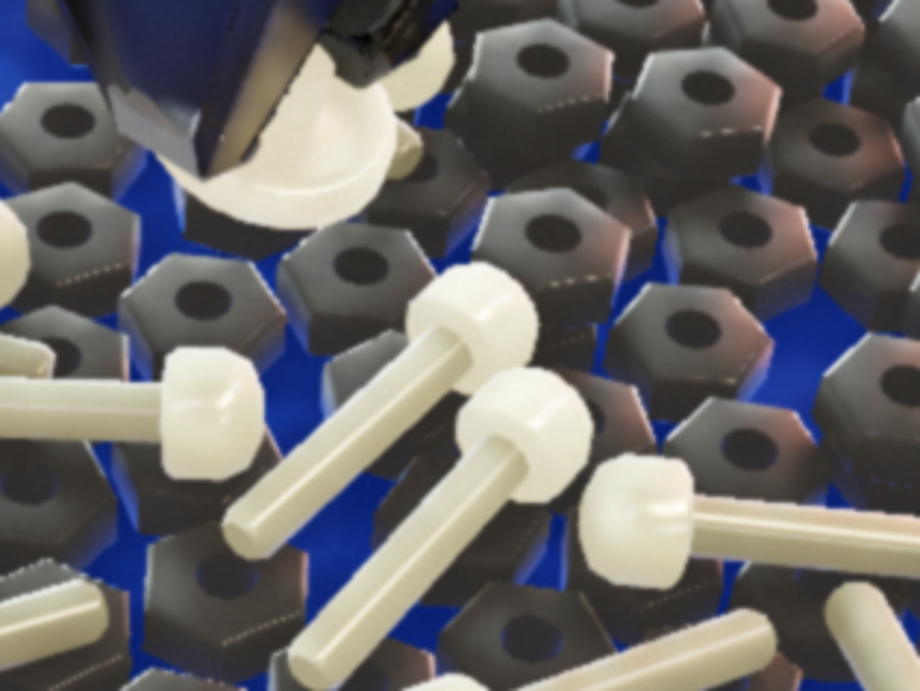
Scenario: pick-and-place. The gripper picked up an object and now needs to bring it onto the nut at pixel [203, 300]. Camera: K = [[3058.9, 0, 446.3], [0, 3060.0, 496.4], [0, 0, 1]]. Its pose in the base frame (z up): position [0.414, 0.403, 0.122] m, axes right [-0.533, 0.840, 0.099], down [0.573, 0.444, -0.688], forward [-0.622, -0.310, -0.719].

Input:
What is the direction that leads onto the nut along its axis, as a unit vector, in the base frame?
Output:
[0.00, 0.00, -1.00]

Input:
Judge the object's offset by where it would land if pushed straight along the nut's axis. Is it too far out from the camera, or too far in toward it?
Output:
Too far in toward the camera, 5 mm.

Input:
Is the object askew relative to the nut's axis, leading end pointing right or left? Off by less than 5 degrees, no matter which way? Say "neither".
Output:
left

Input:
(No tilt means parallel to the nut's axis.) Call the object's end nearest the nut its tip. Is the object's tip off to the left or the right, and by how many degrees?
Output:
The left, 11°

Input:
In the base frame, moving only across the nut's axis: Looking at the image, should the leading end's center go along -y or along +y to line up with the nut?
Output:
-y

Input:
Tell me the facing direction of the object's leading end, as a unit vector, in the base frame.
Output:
[0.02, -0.22, -0.98]

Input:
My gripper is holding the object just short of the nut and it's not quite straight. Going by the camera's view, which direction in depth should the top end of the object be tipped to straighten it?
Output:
Away from the camera

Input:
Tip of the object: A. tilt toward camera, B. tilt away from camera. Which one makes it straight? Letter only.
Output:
A

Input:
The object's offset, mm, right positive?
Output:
3 mm

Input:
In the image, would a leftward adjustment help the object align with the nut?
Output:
Yes

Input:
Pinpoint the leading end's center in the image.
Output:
(267, 133)

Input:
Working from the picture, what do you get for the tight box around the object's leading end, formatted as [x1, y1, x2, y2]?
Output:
[145, 43, 386, 228]

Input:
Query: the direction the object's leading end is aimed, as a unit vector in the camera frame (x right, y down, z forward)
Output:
[-0.29, 0.59, 0.76]

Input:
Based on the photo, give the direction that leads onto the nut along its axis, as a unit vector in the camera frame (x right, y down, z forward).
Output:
[-0.10, 0.69, 0.72]

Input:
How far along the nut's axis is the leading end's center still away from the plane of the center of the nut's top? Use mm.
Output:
15 mm

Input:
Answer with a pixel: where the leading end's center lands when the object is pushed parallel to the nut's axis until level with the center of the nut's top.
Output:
(250, 368)

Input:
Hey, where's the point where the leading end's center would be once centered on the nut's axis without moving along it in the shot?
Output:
(216, 65)

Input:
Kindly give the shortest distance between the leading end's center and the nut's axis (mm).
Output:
5
